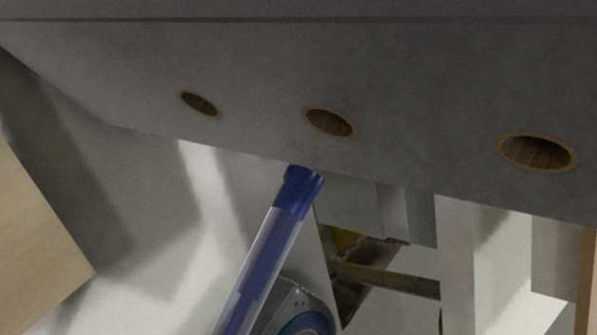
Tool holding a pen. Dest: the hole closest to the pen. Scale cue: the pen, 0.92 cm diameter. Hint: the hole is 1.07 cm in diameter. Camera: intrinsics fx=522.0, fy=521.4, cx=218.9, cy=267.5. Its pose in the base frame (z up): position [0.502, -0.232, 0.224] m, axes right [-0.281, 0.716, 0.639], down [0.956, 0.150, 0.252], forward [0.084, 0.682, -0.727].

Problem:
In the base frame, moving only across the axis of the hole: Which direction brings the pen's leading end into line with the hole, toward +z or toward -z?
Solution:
+z
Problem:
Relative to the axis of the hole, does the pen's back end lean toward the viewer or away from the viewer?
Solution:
Away
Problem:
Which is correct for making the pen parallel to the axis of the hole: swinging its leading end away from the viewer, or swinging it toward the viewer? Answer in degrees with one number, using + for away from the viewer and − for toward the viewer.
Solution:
4
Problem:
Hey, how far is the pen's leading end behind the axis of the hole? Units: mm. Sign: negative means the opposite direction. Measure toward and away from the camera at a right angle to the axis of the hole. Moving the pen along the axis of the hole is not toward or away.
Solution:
4.7
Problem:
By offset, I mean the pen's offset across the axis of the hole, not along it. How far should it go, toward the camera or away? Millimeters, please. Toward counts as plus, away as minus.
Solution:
+4.7 mm
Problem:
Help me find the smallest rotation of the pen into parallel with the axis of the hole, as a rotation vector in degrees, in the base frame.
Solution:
[-1, -3, -3]
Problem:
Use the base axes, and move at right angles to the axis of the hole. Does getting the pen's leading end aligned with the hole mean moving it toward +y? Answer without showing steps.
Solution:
No
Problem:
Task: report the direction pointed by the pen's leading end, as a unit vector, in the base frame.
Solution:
[-0.98, 0.17, 0.05]
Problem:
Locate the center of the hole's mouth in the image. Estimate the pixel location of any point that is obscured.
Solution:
(329, 123)
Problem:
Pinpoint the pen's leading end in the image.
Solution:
(306, 173)
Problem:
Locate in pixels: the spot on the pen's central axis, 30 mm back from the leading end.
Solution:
(247, 296)
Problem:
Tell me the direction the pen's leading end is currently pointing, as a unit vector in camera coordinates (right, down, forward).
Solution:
[0.43, -0.90, -0.01]
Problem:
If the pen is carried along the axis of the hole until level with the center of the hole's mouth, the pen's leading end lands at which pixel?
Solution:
(326, 131)
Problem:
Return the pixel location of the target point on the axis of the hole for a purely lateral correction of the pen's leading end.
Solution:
(308, 166)
